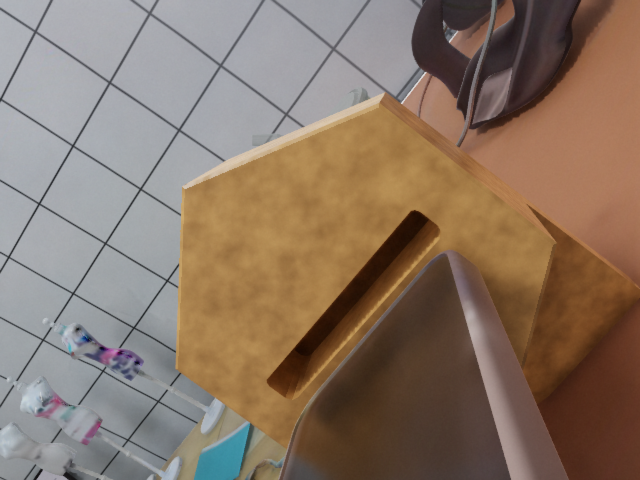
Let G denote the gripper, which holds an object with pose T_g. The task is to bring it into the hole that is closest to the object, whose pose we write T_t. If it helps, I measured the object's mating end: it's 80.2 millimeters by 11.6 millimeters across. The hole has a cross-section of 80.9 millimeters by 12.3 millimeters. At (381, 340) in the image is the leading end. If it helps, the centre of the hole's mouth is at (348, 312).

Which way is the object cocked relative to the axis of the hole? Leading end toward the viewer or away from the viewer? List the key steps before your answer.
If it were straight, the object would be seen about 28° from end-on
It's seen about 26° from end-on
Its tail end leans 28 - 26 = 2° toward the viewer, so its leading end points away from the viewer
=> away
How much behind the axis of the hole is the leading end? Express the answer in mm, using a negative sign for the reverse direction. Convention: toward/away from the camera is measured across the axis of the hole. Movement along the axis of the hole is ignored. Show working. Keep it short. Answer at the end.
Leading end at (381, 340), hole at (348, 312)
Gap along the axis ≈ 3.1 mm
Pushed straight in, it lands at (381, 335)
Its miss has a component of 17.2 px away from the viewer
Scale that way ≈ 2.77 px/mm
Offset = 17.2 / 2.77 = 6.2 mm
=> 6.2
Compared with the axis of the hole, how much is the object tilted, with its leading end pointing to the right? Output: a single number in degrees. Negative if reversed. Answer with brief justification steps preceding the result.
Leading end at (381, 340)
50 mm back along its center line: (375, 433)
If it were straight, that would be at (371, 439)
The difference has a component of 2.5 px to the right
At about 4.24 px/mm, that's 2.5 / 4.24 = 0.6 mm
Its tail end leans asin(0.6 / 50) = 1° that way, so its leading end points to the left
=> -1
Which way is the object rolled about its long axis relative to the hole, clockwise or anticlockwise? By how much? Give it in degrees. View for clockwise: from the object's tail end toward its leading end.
anticlockwise, 1°
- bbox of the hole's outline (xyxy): [264, 207, 445, 402]
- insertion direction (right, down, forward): [0.15, -0.31, 0.94]
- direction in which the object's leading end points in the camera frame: [0.13, -0.27, 0.95]
